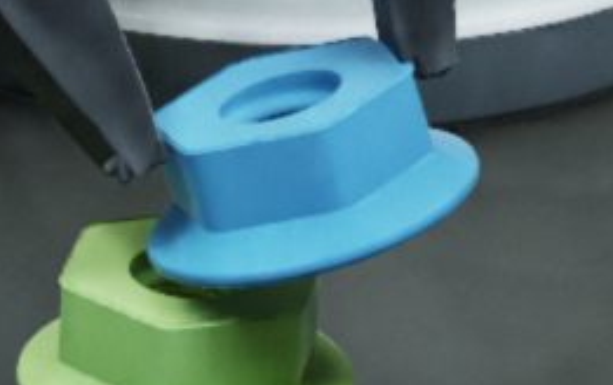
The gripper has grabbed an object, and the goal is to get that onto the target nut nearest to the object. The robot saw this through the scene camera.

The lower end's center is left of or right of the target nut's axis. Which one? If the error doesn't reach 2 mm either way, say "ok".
right

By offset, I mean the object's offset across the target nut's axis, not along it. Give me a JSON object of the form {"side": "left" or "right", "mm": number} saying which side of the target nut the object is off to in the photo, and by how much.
{"side": "right", "mm": 12}

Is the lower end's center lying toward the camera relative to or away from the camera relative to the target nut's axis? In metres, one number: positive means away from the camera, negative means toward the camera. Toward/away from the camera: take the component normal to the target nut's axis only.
0.000

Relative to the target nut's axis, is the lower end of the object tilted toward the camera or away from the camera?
toward

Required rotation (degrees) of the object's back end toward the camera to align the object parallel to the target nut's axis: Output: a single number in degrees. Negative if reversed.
4

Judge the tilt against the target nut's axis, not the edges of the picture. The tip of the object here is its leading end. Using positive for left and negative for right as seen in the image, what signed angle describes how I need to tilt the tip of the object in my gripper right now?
19°

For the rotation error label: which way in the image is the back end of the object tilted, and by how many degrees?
Left, 19°

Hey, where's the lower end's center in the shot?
[315, 214]

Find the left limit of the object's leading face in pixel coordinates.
[150, 256]

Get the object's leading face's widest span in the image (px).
343

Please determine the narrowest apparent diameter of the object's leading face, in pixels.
117

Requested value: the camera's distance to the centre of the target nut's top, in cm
49.7 cm

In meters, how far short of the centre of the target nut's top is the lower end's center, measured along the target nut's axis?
0.007 m

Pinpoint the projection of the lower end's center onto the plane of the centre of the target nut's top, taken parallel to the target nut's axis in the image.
[311, 274]

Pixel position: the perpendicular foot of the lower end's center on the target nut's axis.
[195, 207]

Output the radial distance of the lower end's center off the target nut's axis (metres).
0.012
